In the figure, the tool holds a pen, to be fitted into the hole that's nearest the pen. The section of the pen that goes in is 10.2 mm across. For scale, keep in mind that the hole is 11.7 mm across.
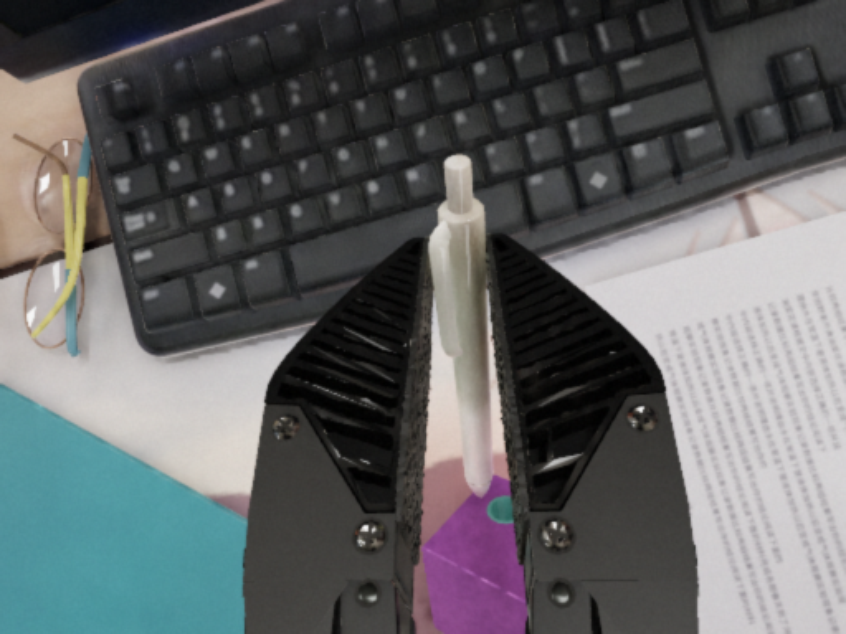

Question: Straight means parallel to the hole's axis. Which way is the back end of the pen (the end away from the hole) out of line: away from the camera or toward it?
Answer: Toward it
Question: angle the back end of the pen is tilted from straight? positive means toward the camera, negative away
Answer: +21°
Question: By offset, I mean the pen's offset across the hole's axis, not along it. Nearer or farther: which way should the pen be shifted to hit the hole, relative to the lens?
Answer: Nearer
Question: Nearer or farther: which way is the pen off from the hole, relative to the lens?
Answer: Farther
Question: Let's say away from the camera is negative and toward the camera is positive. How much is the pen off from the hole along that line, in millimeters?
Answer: -2.1 mm
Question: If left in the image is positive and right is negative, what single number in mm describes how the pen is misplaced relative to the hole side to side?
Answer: +9.0 mm
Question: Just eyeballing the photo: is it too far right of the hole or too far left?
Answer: It's too far left.
